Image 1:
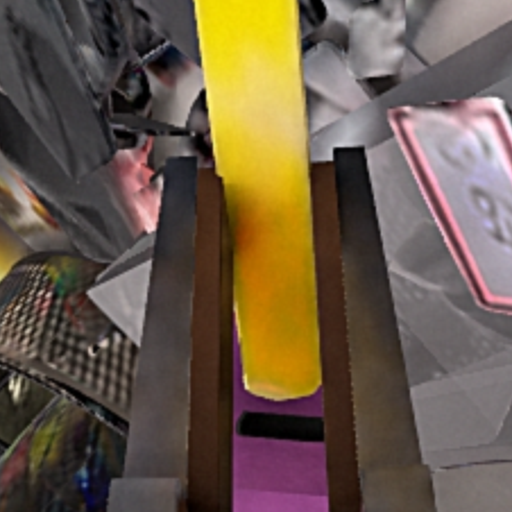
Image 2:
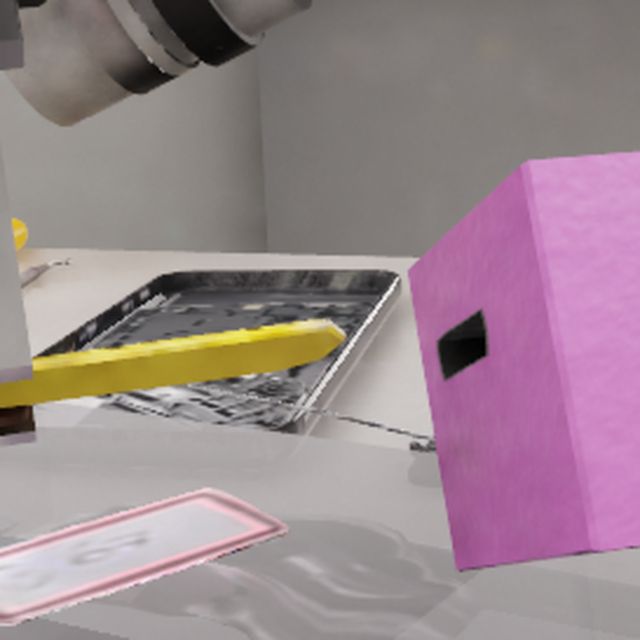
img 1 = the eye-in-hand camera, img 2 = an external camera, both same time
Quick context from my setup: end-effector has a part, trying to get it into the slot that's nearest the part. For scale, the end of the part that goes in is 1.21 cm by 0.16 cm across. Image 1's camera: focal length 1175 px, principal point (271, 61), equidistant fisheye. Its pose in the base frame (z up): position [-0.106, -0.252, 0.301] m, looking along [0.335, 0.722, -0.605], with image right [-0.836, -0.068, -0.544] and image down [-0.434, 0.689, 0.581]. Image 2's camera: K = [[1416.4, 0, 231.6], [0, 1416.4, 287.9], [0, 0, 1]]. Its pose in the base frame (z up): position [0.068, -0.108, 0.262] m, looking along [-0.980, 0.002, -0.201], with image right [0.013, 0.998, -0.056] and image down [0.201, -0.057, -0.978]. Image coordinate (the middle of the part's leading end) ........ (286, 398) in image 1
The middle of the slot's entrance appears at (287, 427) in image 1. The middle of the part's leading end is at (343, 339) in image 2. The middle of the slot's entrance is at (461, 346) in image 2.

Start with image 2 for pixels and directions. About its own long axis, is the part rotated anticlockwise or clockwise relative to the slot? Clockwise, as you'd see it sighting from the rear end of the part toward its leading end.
anticlockwise

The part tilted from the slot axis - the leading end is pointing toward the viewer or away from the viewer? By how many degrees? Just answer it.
0°

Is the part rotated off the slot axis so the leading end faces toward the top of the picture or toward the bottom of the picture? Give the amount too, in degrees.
1° up

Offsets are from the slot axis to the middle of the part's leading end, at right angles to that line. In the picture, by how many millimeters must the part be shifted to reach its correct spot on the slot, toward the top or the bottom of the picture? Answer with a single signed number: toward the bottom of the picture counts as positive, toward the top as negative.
+2.0 mm

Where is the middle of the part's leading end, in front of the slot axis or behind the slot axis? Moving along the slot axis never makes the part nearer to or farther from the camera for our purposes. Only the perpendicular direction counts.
behind

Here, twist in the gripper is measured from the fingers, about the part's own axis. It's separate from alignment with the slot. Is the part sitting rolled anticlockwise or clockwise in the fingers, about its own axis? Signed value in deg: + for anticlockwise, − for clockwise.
-2

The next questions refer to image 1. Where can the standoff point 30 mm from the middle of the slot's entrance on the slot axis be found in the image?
(271, 314)

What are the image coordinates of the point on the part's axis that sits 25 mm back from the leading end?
(274, 293)

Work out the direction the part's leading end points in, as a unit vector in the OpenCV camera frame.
[0.07, 0.76, 0.64]

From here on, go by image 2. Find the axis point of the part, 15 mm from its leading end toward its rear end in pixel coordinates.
(199, 356)

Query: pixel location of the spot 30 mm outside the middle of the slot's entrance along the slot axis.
(173, 376)

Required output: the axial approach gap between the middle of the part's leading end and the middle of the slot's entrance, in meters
0.0120

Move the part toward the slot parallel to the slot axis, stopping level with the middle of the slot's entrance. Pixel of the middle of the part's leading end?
(455, 327)

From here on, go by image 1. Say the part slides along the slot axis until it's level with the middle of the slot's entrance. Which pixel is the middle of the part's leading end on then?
(291, 439)
